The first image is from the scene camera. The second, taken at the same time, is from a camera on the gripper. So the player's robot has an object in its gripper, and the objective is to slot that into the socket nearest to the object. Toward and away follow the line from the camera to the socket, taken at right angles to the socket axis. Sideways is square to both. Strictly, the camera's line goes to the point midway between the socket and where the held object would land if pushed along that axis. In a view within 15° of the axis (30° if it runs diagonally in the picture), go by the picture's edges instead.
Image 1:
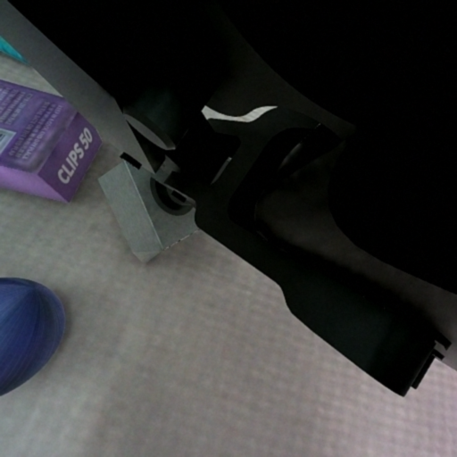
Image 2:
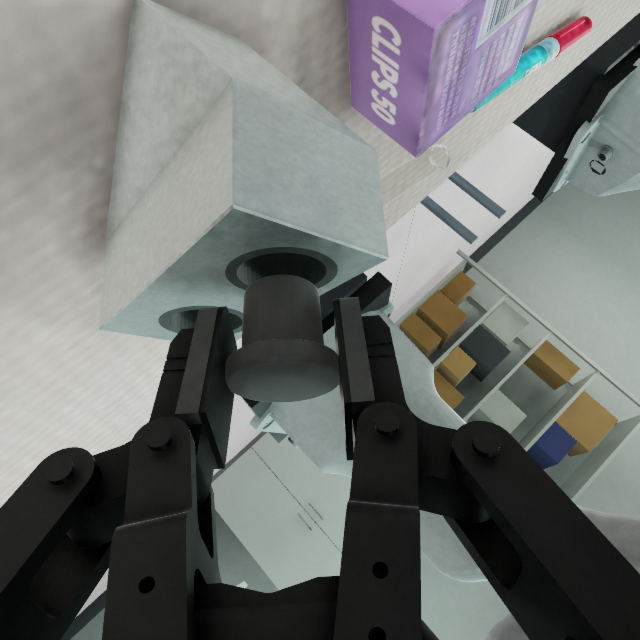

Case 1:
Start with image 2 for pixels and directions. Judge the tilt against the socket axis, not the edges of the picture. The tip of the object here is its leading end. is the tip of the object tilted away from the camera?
yes
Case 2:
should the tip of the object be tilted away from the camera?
no
